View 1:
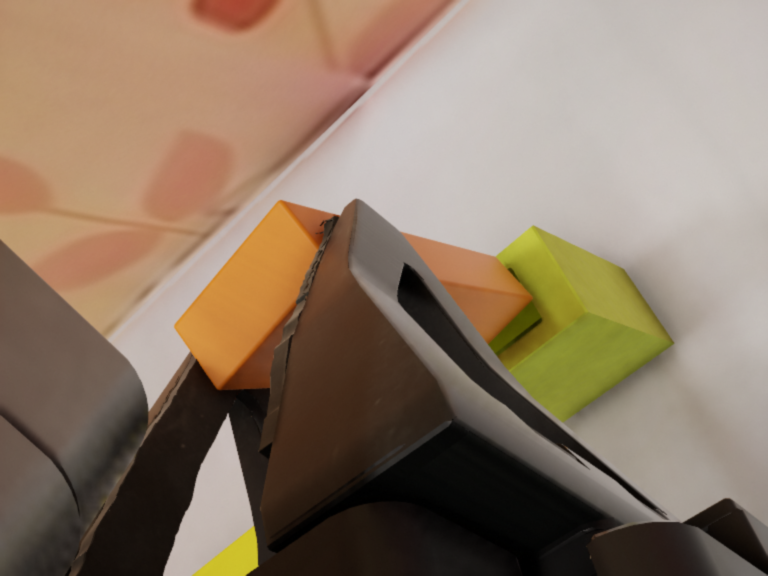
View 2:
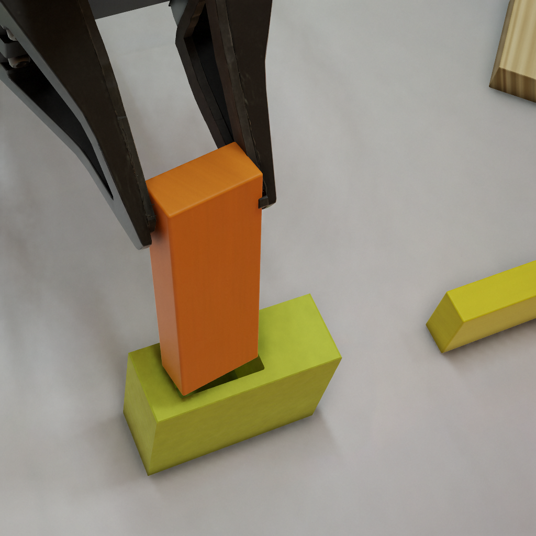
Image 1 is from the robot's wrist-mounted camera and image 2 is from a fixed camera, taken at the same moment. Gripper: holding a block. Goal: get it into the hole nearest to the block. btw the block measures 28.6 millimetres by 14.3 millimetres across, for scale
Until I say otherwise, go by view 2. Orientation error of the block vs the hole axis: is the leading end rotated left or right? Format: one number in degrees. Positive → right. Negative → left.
+9

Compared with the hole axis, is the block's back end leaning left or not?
yes

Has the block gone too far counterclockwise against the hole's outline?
Yes

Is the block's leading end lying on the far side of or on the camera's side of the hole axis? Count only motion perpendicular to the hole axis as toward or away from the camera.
camera's side

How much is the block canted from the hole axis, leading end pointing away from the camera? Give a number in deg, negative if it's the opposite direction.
-7

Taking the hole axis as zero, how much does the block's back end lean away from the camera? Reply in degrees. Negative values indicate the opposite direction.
+7
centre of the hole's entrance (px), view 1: [479, 330]
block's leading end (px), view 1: [473, 318]
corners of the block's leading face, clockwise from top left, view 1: [495, 255], [534, 298], [452, 381], [416, 337]
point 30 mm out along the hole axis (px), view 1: [407, 311]
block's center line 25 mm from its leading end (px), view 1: [427, 314]
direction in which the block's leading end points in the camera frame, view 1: [0.48, 0.07, 0.88]
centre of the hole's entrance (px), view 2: [213, 362]
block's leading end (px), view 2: [210, 361]
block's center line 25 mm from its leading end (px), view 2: [208, 317]
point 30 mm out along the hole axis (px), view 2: [224, 322]
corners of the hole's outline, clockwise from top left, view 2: [161, 355], [246, 327], [265, 369], [180, 398]
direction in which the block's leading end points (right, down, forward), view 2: [-0.02, 0.61, 0.79]
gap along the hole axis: 5.0 mm
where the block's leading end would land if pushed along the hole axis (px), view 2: [208, 367]
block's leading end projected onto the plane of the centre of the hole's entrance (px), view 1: [484, 321]
